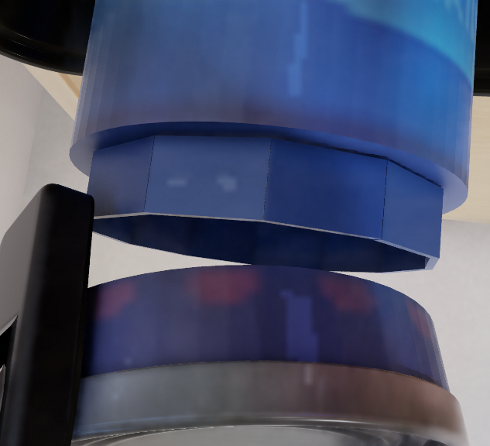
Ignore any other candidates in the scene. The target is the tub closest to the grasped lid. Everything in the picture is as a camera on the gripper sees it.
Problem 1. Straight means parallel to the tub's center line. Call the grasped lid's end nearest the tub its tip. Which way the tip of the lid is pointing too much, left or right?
It points too much to the left.

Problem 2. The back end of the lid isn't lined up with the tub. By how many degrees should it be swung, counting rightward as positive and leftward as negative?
-9°

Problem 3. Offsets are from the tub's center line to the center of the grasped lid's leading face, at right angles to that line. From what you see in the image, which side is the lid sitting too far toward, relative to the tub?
The left

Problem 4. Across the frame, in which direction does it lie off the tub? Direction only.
left

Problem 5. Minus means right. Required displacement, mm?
-3 mm

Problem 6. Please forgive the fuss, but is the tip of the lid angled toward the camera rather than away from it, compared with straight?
No
